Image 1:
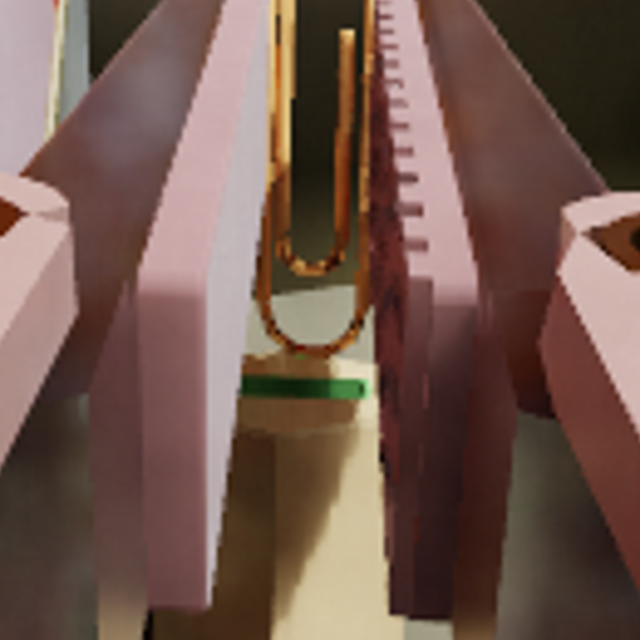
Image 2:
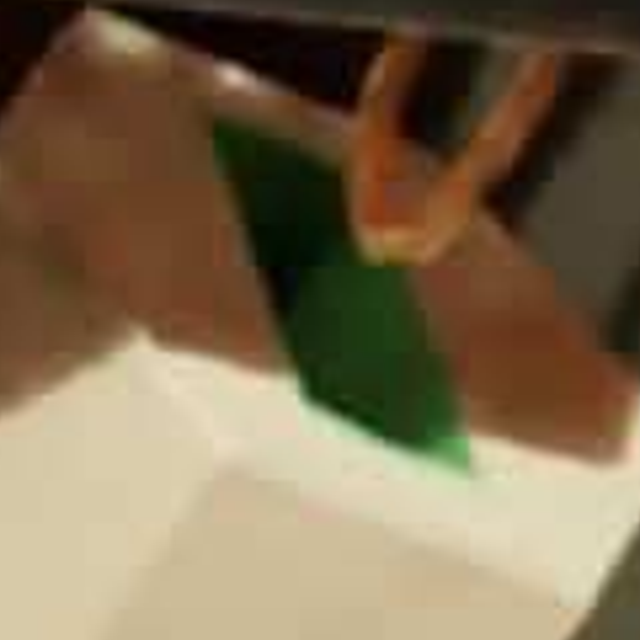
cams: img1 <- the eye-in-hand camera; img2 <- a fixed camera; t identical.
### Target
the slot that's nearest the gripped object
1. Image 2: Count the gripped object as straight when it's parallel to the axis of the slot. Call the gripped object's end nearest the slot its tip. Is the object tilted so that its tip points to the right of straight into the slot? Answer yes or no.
yes
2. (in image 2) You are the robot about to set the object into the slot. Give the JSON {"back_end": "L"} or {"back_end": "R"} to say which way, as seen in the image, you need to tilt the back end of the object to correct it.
{"back_end": "R"}
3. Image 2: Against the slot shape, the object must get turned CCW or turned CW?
CCW
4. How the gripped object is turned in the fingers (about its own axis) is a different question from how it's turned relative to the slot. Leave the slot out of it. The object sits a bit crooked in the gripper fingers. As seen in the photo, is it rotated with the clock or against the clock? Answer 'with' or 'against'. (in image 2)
with
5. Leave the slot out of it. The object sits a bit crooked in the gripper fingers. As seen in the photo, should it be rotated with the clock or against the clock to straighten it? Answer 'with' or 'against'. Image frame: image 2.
against
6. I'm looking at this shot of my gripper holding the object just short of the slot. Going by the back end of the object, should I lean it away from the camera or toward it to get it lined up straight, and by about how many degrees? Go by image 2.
Away from the camera, 2°
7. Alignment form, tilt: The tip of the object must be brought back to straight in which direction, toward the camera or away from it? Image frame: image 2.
The tip must be brought back 2° toward the camera.
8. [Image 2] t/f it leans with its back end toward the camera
true
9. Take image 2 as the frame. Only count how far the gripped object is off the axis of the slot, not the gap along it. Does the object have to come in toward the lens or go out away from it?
out
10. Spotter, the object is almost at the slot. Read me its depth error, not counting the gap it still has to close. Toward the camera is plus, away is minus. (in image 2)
+3 mm
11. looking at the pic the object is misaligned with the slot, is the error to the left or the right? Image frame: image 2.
to the left
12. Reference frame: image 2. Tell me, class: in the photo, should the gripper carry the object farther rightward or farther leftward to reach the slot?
It should carry it farther rightward.
